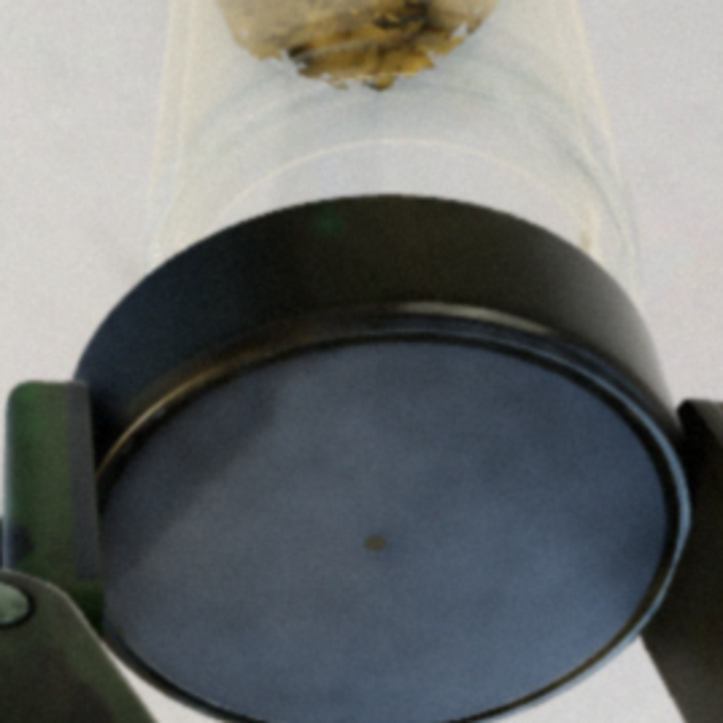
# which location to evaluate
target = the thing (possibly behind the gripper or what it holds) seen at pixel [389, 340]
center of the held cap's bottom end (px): x=358, y=431
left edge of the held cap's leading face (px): x=63, y=456
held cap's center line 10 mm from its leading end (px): x=370, y=514
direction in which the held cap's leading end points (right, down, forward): [0.03, -0.68, 0.73]
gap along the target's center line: 17 mm
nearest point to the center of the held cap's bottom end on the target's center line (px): x=394, y=447
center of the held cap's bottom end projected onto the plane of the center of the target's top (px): x=356, y=324
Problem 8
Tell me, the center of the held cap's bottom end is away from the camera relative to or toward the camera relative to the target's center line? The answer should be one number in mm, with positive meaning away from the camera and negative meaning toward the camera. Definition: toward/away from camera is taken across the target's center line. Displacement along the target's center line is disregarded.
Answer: -2
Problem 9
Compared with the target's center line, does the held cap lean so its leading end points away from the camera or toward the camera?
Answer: toward
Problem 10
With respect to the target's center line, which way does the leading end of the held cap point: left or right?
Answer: left
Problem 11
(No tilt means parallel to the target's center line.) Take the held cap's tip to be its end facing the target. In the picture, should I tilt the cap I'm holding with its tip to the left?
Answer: No
